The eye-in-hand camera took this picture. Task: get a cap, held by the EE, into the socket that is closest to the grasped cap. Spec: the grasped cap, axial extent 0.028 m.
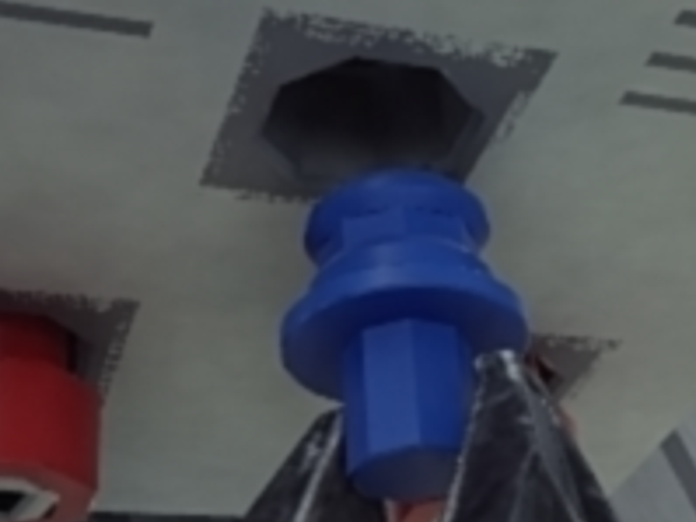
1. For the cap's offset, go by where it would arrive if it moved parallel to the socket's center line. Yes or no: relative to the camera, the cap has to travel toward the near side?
Yes
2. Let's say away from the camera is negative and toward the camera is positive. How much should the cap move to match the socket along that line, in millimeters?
+8.9 mm
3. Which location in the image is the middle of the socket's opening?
(366, 127)
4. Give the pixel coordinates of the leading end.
(395, 212)
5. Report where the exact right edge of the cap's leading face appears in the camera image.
(482, 205)
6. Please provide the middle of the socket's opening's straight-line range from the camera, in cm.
15.1 cm
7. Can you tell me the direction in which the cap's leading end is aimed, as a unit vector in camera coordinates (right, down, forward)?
[-0.10, -0.82, 0.56]
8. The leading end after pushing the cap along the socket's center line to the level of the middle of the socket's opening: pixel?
(392, 178)
